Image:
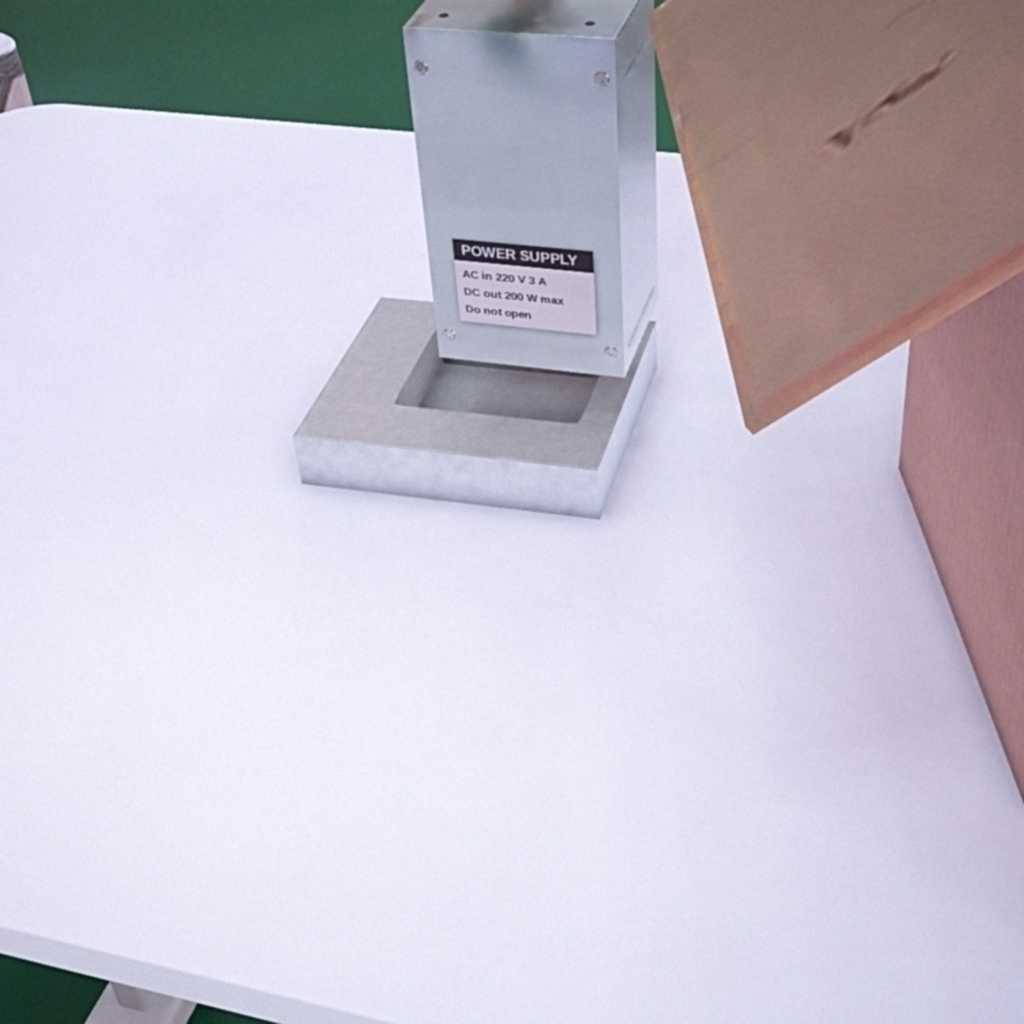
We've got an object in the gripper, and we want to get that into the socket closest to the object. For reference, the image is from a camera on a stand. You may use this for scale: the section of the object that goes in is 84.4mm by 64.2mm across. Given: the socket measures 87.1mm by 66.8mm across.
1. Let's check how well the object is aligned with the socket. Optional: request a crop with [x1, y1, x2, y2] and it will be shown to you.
[260, 0, 890, 630]
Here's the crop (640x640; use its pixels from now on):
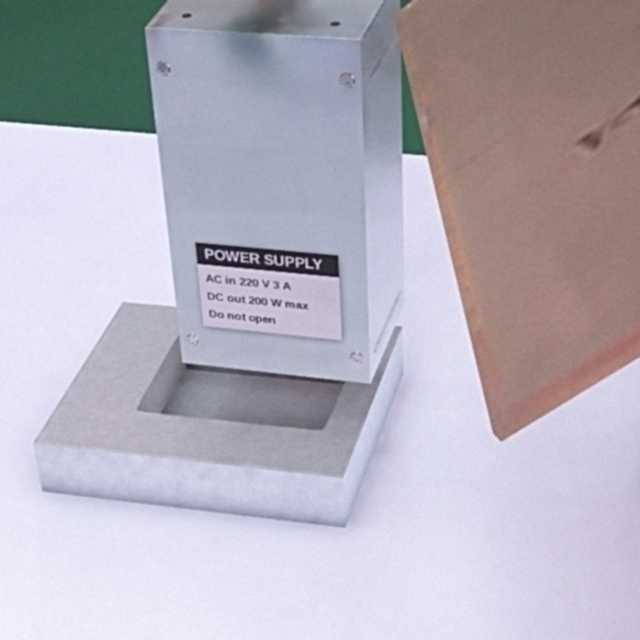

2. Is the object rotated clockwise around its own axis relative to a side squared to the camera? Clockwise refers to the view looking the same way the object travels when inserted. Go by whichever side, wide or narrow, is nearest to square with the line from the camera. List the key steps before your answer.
Across its bottom, its midline runs from (205, 323) to (387, 342)
Square to the camera, that would run from (200, 339) to (390, 326)
So it's rolled about 18° clockwise
Answer: Yes

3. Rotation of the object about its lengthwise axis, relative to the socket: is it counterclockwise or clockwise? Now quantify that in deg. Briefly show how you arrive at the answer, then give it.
Across its bottom, its midline runs from (205, 323) to (387, 342)
Matched to the socket, that would run from (204, 324) to (388, 342)
So it's rolled about 1° clockwise
Answer: 1 deg clockwise

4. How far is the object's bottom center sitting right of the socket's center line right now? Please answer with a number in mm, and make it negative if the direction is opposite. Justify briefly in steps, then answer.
Bottom at (295, 333), socket at (248, 378)
Gap along the axis ≈ 28.9 mm
Pushed straight in, it lands at (299, 387)
Its miss has a component of 49.3 px right
Scale that way ≈ 2.22 px/mm
Offset = 49.3 / 2.22 = 22.2 mm
Answer: 22.2

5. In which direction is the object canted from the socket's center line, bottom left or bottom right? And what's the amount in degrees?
0 deg

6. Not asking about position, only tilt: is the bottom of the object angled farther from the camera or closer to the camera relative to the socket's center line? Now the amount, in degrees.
0 deg

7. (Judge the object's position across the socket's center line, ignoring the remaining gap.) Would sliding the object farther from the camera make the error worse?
No

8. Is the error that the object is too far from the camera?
No

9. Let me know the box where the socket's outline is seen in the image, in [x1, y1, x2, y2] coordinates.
[134, 330, 359, 431]

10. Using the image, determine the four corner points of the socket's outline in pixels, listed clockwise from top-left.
(180, 330), (359, 347), (324, 431), (134, 411)

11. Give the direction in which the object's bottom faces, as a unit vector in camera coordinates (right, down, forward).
[0.07, 0.78, 0.62]

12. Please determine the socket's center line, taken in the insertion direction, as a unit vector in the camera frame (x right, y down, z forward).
[0.07, 0.78, 0.62]

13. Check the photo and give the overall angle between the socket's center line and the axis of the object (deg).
0
